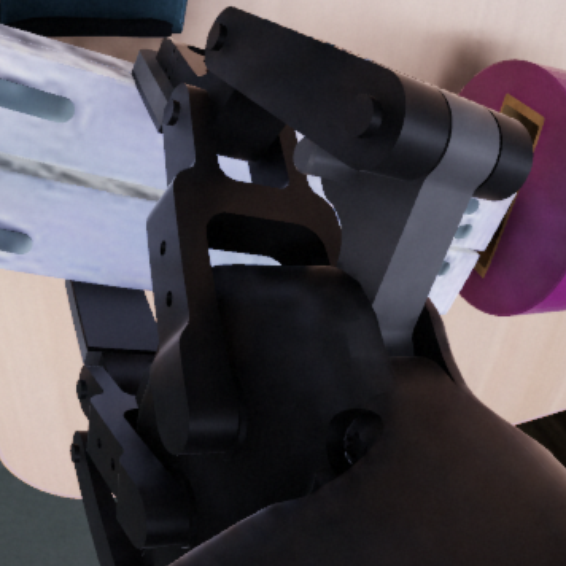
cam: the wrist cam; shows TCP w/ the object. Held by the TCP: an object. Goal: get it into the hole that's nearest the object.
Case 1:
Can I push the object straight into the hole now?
No. Swing the object's back end 7° toward the bottom of the picture and 13° further from the camera, pivoting on its leading end. Shift the object 23.4 mm toward the top of the picture and 2.9 mm nearer to the camera. Then guide it straight in.

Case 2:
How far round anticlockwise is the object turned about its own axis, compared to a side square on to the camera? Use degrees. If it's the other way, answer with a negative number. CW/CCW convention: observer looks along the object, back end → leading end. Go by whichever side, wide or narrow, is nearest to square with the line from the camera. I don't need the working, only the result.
-27
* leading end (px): (467,242)
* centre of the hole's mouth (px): (495,187)
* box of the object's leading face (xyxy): [421, 168, 519, 315]
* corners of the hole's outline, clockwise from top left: (505,102), (540,126), (485,269), (457,238)
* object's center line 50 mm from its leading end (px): (374,227)
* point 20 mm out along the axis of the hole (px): (455,184)
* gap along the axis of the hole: 11.0 mm
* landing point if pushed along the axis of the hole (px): (489,243)
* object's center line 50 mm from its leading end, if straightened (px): (356,241)
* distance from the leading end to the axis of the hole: 23.5 mm
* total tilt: 14°
